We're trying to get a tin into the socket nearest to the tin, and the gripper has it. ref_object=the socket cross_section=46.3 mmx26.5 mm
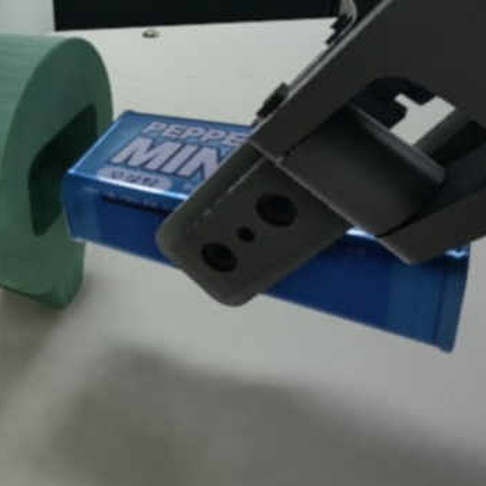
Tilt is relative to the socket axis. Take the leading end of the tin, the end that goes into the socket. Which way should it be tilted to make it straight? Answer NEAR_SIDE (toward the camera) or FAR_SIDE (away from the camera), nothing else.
NEAR_SIDE
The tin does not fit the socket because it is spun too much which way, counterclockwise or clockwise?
counterclockwise
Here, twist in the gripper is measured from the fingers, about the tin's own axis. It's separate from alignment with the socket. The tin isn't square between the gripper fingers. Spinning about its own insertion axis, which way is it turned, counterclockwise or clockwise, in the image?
counterclockwise
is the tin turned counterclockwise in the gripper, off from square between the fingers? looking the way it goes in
yes
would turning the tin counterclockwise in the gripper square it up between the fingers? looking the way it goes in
no
